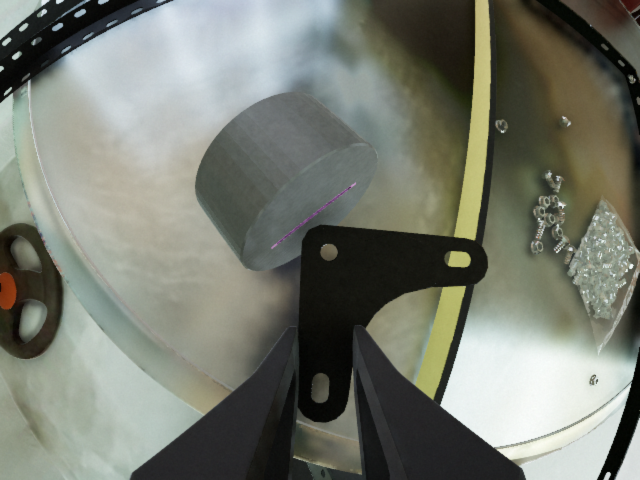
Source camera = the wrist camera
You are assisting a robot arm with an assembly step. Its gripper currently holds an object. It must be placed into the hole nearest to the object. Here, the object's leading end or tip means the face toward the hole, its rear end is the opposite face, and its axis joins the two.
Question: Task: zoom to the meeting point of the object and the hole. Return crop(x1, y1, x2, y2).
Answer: crop(140, 120, 440, 420)
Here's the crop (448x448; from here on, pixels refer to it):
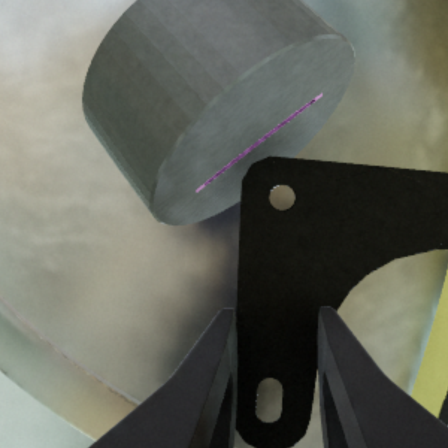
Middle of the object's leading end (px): (251, 163)
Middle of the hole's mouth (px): (261, 140)
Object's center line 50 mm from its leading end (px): (386, 312)
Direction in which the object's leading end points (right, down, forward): [-0.66, -0.73, 0.17]
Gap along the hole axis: 0.003 m
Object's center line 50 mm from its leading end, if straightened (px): (387, 316)
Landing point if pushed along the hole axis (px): (244, 155)
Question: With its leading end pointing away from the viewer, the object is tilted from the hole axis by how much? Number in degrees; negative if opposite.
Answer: -7
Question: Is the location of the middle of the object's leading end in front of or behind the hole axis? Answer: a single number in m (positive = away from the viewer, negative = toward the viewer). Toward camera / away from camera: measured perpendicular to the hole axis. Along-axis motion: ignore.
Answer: 0.000
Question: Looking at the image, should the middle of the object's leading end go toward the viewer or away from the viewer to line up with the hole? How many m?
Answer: 0.000 m
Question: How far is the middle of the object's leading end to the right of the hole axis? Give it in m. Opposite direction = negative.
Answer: -0.006
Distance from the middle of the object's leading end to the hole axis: 0.006 m
